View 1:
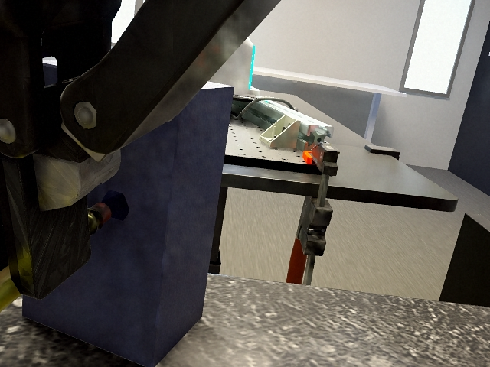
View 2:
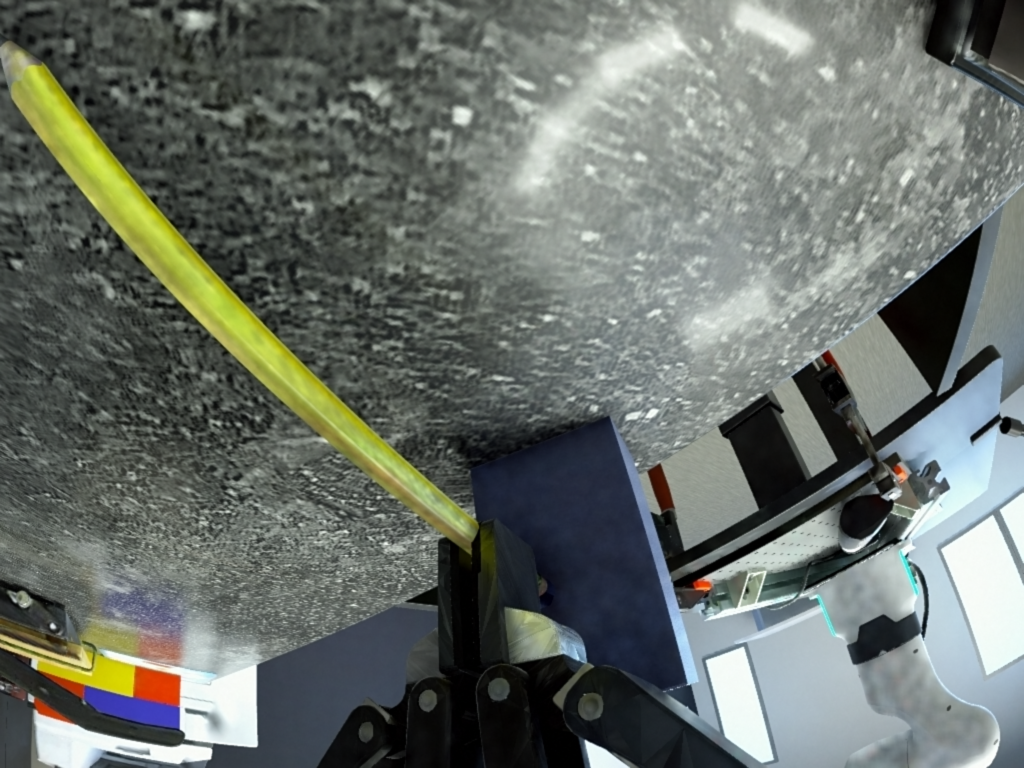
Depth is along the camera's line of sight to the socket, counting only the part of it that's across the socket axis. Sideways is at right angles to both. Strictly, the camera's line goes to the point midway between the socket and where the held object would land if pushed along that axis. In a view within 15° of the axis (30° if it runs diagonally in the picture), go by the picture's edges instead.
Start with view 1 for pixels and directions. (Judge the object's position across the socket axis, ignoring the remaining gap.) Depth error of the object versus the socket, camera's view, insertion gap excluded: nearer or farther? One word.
farther
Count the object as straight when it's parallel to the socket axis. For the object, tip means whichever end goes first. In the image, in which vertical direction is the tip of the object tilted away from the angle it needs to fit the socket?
Up
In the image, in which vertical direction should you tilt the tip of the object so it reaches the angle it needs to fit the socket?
Down
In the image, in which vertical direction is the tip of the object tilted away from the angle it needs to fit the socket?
Up
